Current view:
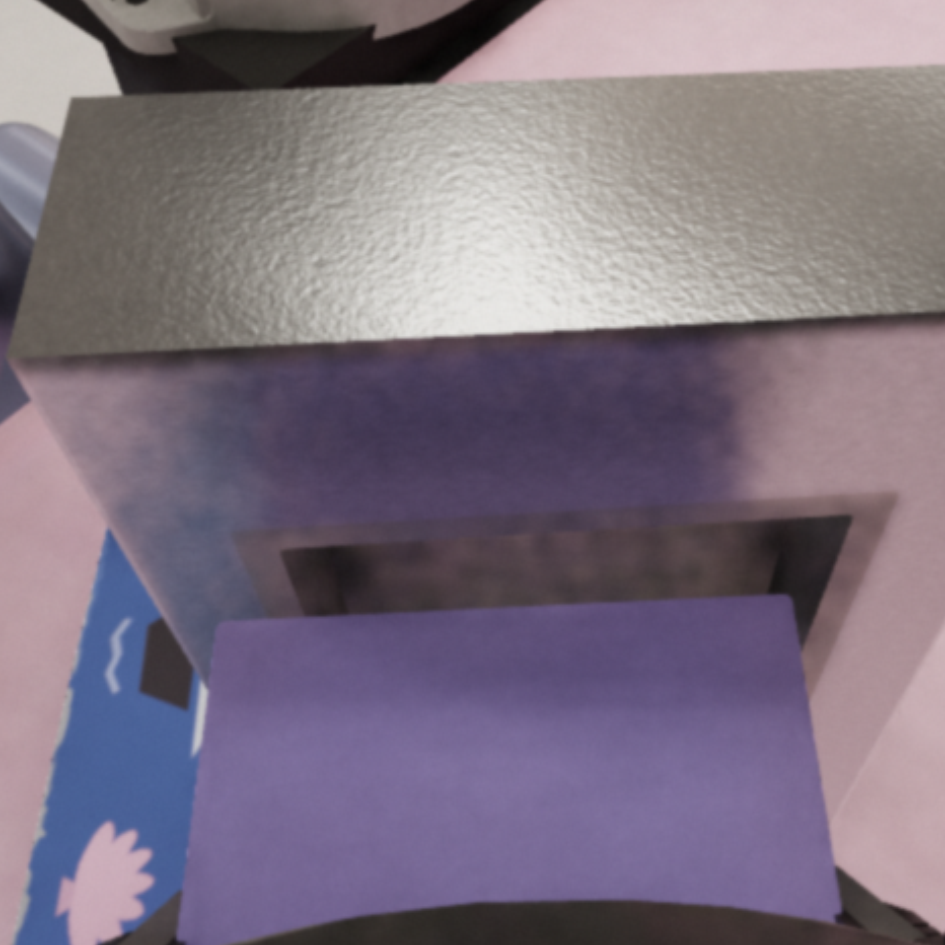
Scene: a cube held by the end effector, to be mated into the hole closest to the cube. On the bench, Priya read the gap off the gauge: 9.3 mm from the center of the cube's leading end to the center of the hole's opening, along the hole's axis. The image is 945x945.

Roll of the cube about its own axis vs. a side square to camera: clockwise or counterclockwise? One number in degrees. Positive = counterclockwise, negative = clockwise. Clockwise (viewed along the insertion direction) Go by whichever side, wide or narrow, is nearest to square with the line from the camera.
-1

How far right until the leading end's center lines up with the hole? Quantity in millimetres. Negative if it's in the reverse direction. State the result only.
9.3

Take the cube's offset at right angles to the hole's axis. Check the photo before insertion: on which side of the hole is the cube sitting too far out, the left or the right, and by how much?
The left, 9.3 mm

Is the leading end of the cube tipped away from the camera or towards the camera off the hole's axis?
Towards

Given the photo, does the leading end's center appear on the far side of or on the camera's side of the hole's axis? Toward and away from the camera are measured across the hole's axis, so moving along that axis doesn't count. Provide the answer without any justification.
Camera's side

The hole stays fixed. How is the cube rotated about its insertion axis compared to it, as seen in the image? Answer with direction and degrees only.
clockwise 2 degrees

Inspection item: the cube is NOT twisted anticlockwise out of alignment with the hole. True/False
True

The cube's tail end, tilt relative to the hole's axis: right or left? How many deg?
0°
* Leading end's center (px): (510, 704)
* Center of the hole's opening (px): (570, 656)
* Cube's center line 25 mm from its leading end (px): (517, 884)
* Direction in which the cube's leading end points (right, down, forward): [-0.08, -0.85, 0.51]
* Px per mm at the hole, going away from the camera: 2.8
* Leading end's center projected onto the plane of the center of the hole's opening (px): (507, 645)
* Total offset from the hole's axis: 10.8 mm
